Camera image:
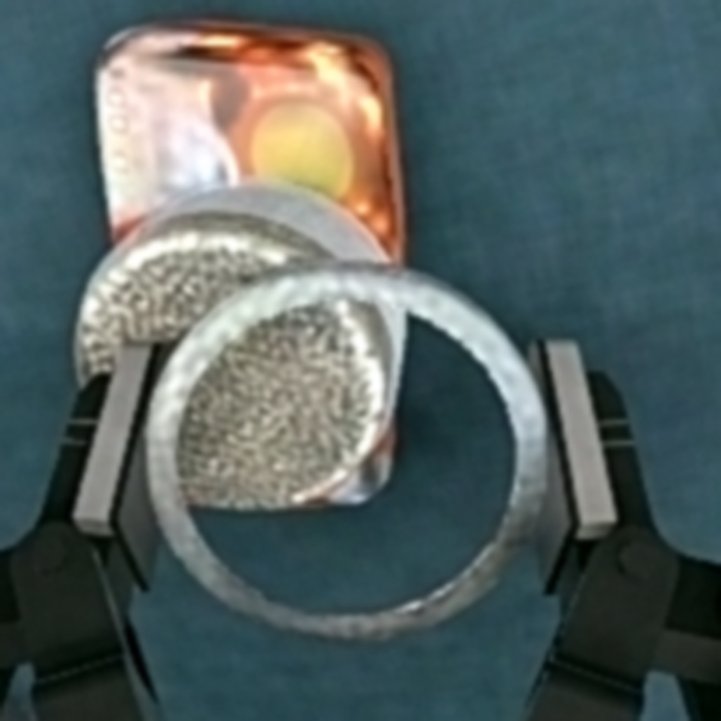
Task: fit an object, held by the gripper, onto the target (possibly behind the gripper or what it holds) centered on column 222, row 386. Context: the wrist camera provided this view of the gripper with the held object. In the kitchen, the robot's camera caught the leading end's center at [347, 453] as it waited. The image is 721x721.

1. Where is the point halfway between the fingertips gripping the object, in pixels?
[349, 383]
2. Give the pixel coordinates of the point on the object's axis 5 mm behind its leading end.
[346, 464]
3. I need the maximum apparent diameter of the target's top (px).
322
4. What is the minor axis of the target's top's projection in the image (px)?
265
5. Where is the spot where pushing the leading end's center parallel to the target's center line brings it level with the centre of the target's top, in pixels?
[354, 421]
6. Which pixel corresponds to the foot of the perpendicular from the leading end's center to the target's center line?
[207, 416]
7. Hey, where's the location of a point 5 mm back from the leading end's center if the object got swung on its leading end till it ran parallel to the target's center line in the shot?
[343, 471]
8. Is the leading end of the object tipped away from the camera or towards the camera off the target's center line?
Away
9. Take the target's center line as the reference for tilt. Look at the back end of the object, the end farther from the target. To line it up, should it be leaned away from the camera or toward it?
Away
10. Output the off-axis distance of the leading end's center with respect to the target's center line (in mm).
23.1
